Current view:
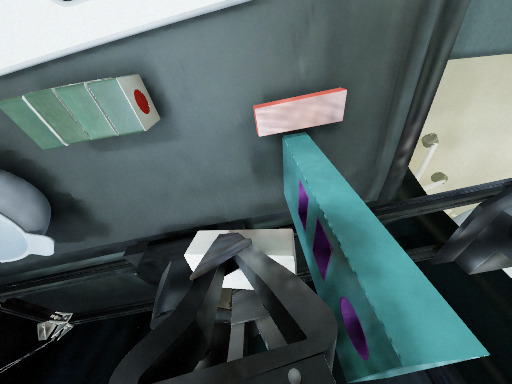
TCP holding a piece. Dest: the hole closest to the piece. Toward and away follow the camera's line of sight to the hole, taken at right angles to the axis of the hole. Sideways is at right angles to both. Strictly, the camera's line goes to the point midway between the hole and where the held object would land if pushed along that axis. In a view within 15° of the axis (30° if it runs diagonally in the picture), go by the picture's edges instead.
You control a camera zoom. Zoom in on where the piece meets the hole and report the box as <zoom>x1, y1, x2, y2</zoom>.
<zoom>160, 124, 420, 384</zoom>
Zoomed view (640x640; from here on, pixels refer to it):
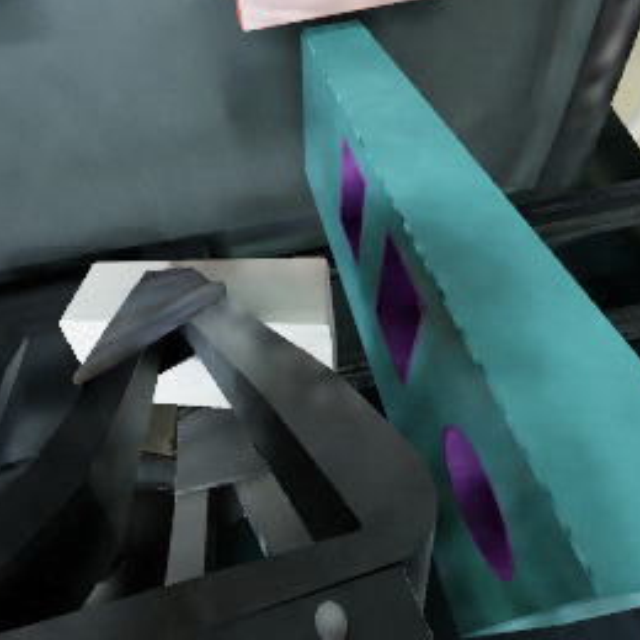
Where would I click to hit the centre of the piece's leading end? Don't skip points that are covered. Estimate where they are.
[335, 338]
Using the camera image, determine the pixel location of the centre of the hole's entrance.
[395, 310]
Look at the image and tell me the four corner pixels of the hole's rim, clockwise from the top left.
[387, 232], [423, 307], [402, 383], [375, 312]
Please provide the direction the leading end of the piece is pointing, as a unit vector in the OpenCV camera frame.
[0.98, -0.05, -0.21]
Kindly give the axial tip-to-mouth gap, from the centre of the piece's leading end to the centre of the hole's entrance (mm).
17.5 mm
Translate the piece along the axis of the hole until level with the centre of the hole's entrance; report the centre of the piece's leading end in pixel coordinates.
[400, 328]
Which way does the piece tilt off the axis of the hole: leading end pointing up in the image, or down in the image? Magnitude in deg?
Down, 10°
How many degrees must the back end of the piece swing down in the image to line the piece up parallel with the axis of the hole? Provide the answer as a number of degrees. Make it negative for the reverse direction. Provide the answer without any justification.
10
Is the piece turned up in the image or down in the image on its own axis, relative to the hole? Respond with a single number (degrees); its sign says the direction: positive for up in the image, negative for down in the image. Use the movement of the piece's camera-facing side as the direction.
8
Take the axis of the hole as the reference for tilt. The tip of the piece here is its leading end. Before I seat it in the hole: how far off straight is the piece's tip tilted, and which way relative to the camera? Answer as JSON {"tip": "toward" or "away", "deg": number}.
{"tip": "toward", "deg": 9}
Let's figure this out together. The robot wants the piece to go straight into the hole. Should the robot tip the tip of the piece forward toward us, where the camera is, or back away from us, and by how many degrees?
Back away from us, 9 degrees.
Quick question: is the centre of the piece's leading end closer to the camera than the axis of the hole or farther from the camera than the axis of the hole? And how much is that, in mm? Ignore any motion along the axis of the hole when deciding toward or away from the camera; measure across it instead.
Hard to tell from this view: probably between 5.0 mm closer and 6.0 mm farther. I'd look again from closer, or from another side.
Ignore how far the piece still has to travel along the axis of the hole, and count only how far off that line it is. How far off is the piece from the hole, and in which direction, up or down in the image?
4.7 mm down
